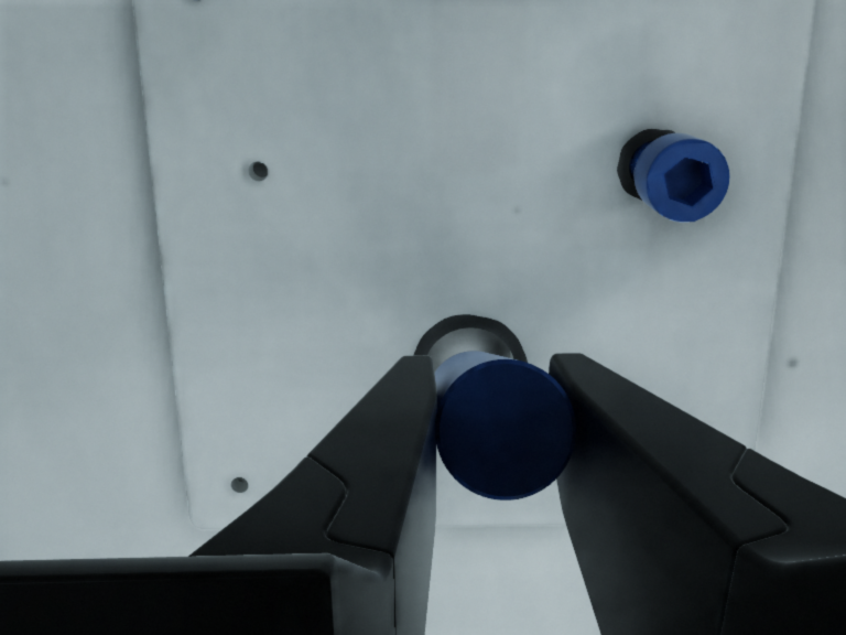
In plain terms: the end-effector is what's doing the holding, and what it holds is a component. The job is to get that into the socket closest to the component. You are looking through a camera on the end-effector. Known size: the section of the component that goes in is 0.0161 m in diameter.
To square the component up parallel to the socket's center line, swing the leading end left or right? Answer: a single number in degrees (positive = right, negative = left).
3.5
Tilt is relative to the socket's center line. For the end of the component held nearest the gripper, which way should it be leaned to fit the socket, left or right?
left
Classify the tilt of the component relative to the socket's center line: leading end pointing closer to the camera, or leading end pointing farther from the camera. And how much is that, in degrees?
Farther, 19.5°
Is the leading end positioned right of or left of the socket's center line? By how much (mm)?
0 mm
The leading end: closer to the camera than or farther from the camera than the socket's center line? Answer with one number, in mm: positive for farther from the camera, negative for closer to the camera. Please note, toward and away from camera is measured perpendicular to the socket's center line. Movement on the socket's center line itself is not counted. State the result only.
0
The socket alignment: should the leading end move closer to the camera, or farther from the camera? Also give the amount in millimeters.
0 mm
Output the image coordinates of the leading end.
(473, 397)
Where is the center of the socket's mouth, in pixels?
(469, 371)
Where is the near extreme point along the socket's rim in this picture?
(462, 328)
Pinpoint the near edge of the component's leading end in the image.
(464, 351)
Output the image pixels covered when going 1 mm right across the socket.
5.3
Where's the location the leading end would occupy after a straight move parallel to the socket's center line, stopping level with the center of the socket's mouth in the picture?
(468, 370)
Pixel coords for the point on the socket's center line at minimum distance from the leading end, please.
(474, 397)
